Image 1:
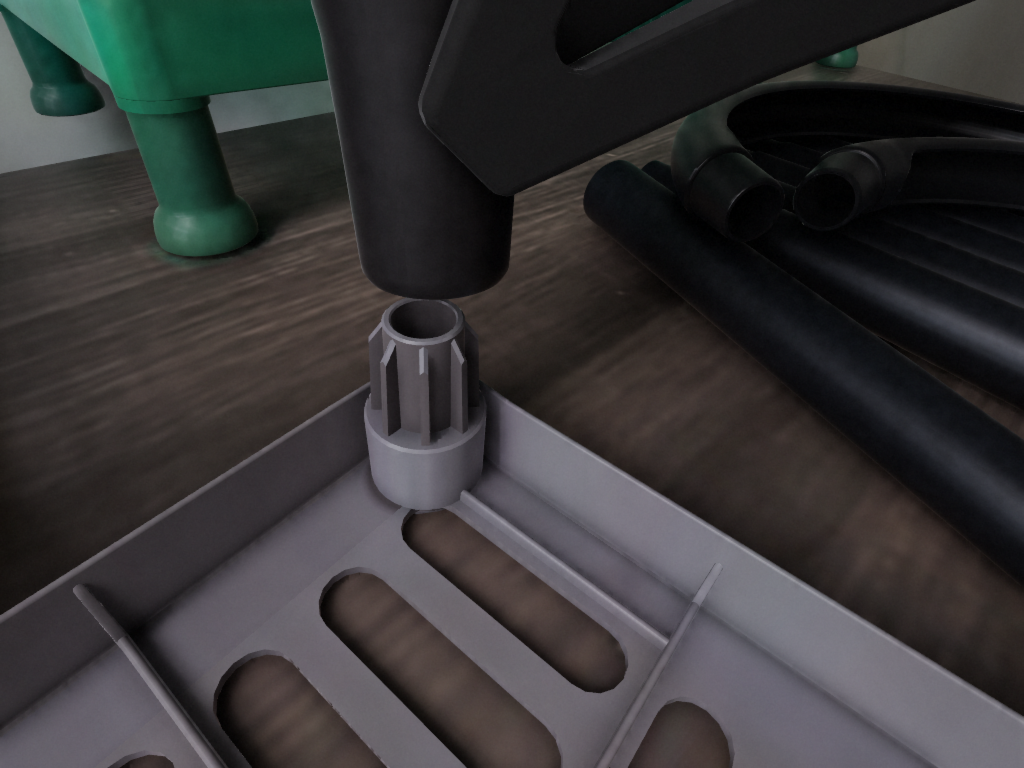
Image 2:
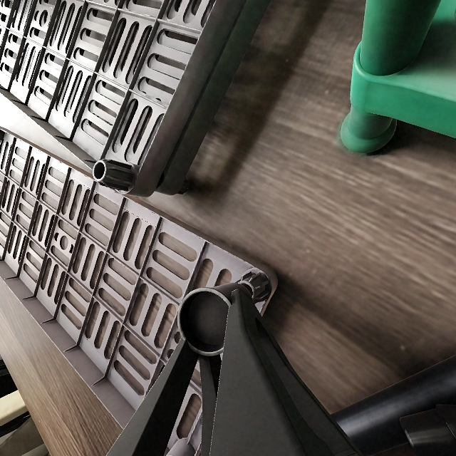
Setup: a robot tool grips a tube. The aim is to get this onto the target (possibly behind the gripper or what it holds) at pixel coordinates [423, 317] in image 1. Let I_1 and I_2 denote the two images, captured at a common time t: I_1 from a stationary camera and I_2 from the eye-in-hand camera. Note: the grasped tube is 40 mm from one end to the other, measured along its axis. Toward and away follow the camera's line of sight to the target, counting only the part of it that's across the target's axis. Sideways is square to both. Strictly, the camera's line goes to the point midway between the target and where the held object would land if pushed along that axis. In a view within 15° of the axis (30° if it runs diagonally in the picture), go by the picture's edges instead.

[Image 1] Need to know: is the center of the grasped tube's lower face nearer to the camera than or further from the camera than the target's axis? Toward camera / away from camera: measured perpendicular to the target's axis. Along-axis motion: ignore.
Nearer
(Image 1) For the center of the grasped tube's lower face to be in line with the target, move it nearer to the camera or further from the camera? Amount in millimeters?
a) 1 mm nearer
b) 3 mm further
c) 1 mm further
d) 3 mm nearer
b
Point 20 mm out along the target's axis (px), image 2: (230, 300)
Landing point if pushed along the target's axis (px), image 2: (241, 297)
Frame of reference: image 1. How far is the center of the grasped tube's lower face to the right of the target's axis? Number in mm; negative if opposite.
2
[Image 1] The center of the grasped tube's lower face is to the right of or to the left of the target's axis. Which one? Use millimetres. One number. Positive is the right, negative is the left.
2
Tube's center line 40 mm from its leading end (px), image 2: (205, 321)
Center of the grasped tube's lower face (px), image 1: (436, 270)
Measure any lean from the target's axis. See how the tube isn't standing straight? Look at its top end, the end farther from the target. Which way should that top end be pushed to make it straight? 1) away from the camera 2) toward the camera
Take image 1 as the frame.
2
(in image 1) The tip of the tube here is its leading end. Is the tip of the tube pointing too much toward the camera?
Yes
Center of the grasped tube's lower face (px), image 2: (234, 301)
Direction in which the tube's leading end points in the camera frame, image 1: [-0.03, 0.82, 0.57]
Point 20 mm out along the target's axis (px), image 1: (418, 207)
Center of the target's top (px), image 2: (244, 292)
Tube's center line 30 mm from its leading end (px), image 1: (426, 46)
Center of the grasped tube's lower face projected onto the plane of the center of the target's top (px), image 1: (438, 326)
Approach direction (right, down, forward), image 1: [-0.07, 0.73, 0.68]
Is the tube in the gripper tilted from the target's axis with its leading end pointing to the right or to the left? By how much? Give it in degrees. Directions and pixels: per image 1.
Right, 1 deg
